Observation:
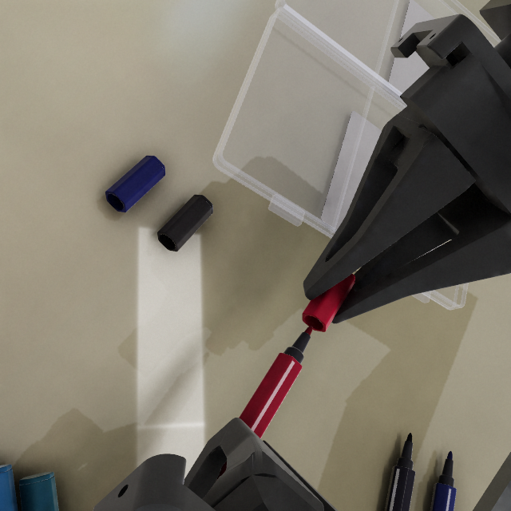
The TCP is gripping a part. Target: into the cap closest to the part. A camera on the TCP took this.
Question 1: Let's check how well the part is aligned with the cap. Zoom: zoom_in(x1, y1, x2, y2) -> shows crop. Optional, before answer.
zoom_in(250, 280, 350, 380)
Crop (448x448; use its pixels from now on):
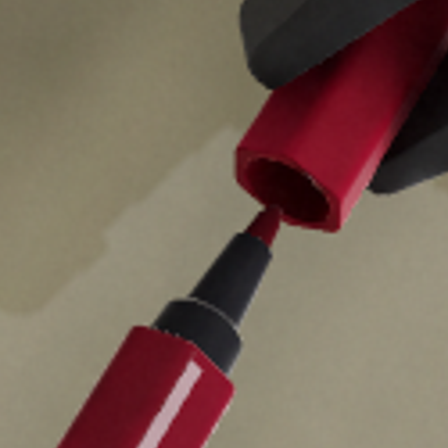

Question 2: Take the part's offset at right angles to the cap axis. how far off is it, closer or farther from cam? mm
closer, 1.7 mm

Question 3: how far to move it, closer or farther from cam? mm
farther, 1.7 mm

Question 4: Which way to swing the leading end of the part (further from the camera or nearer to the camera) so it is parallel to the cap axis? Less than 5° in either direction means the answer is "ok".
ok
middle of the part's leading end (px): (278, 205)
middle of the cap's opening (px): (286, 191)
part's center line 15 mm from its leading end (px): (194, 342)
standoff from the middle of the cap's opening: 2.4 mm
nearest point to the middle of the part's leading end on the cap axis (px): (272, 212)
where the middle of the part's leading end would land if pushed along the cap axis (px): (291, 183)
